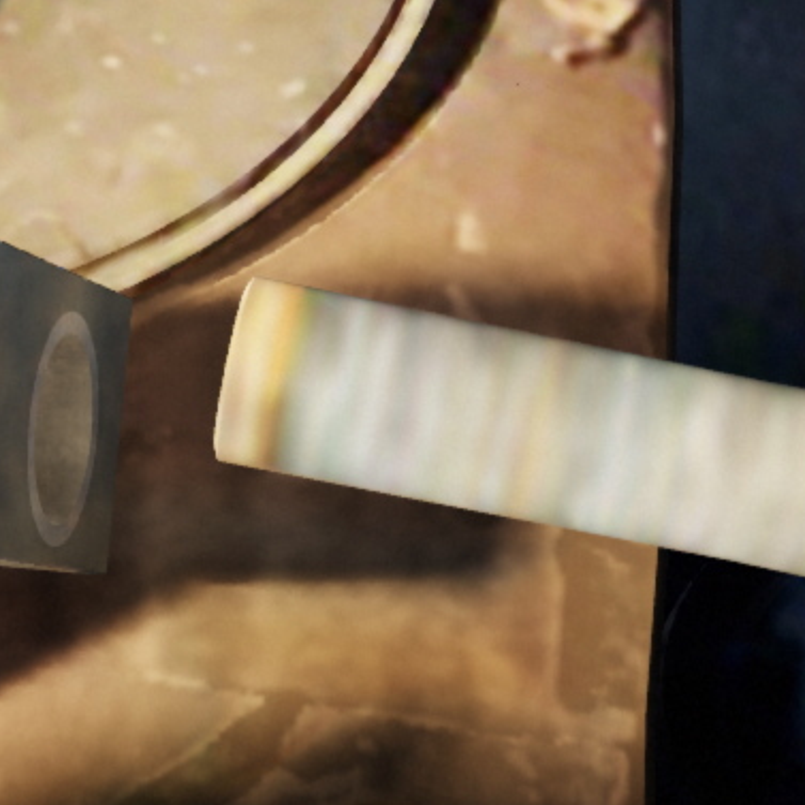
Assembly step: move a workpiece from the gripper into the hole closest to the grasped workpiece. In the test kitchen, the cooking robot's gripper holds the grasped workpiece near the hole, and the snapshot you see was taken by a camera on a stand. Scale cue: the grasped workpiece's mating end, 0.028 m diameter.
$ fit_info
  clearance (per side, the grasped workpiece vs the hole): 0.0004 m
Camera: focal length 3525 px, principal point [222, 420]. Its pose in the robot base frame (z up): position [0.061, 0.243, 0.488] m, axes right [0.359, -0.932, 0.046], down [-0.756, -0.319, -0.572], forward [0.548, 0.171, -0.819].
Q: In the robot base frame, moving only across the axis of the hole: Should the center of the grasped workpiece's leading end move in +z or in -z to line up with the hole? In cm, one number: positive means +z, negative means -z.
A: -0.3
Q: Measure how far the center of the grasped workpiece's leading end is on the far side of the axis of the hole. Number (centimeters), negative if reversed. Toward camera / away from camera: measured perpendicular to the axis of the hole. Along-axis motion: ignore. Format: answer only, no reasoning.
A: 0.5
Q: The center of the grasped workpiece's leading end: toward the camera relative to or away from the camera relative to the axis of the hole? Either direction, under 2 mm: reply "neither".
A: Away
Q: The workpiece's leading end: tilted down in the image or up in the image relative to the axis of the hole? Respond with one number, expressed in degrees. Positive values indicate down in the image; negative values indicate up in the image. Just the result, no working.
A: -6.9
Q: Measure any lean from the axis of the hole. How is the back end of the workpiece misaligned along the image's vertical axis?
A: Tilted down
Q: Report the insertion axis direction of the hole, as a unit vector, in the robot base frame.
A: [-0.15, 0.97, -0.20]
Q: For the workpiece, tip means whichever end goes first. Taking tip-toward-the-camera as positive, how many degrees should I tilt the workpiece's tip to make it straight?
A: -10.4 degrees
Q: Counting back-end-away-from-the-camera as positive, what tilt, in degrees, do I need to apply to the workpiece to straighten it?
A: -10.4 degrees
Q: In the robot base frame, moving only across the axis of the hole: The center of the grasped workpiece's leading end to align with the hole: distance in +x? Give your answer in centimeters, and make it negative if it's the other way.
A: -1.2
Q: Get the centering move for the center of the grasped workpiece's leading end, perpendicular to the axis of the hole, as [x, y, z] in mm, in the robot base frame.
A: [-11.6, -2.4, -2.6]
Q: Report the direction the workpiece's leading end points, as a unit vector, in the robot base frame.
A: [-0.16, 0.99, 0.01]
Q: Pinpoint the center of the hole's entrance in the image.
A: [64, 429]
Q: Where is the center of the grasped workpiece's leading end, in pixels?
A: [231, 367]
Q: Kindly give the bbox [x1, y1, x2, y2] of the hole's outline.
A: [34, 333, 92, 524]
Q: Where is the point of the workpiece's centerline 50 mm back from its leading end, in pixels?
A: [562, 433]
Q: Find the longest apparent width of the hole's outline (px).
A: 192 px
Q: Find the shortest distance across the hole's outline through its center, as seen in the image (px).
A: 56 px
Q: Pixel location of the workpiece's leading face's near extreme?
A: [224, 367]
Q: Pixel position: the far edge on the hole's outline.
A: [91, 430]
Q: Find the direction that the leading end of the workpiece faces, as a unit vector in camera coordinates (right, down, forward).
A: [-0.98, -0.20, 0.07]
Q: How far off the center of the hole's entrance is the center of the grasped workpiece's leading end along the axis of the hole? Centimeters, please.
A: 2.4 cm
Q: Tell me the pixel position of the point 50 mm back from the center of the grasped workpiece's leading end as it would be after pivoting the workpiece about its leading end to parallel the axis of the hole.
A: [563, 392]
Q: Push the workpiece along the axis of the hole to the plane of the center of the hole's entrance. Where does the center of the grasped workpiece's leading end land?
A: [79, 355]
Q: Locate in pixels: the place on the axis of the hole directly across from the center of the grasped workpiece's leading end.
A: [217, 441]
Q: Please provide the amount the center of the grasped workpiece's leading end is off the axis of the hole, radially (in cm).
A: 1.2 cm
